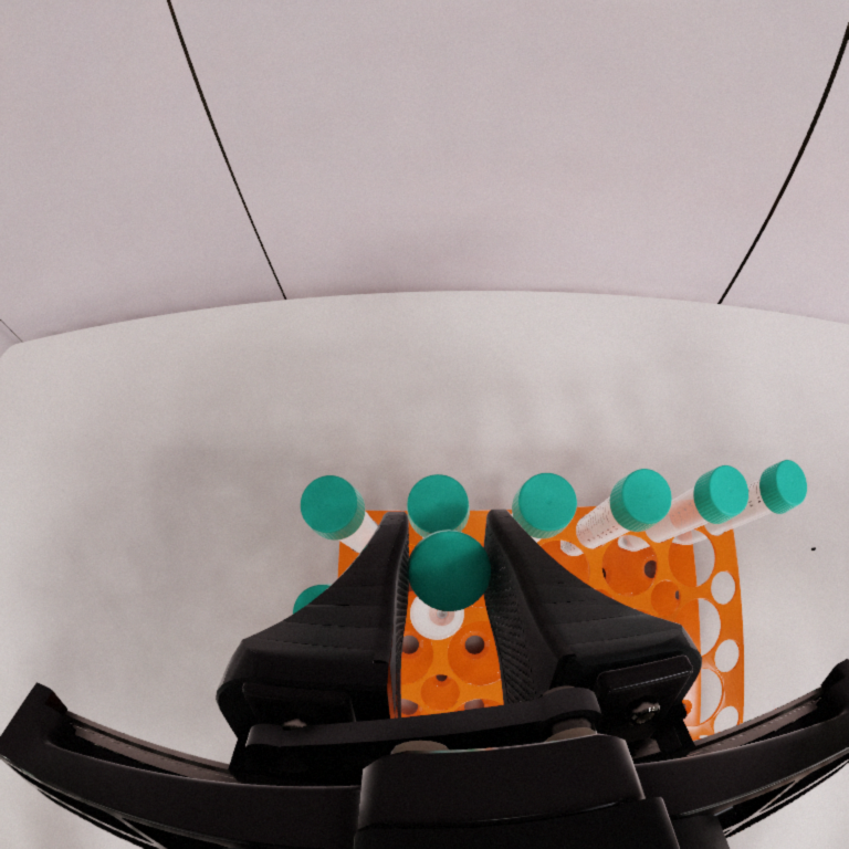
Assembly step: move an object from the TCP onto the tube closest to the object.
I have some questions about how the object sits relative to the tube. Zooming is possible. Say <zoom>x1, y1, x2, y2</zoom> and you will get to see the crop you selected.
<zoom>370, 470, 560, 660</zoom>
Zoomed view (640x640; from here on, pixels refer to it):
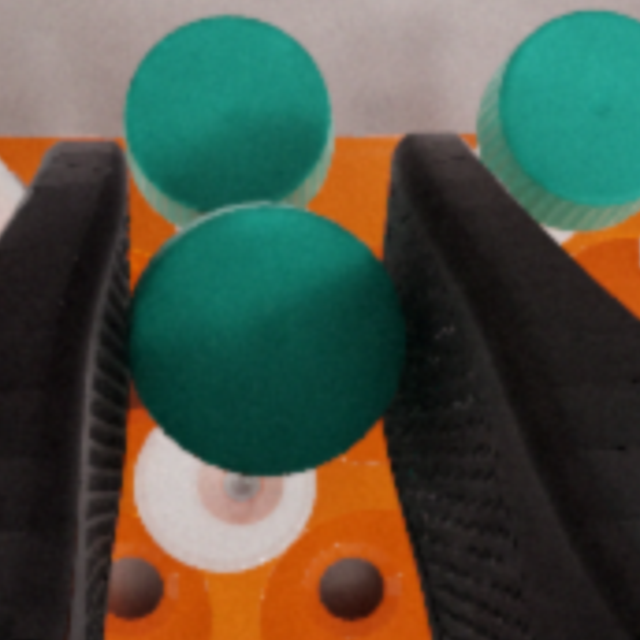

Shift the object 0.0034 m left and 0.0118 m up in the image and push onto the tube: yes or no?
No. That move goes the wrong way. Swing the object's tail end 3 degrees left and 7 degrees up in the image, pivoting on its leading end. Shift the object 0.0034 m left and 0.0118 m down in the image. Then push it straight on.
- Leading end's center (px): (260, 337)
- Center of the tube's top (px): (224, 483)
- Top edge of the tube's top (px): (224, 394)
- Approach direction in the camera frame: [0.05, 0.42, 0.91]

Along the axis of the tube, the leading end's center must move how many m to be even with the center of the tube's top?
Unclear when looking along the axis: roughly 0.0150 to 0.0290 m. A look from the side would settle it.
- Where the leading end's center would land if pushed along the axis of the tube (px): (261, 356)
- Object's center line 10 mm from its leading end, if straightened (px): (260, 324)
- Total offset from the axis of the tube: 0.0123 m
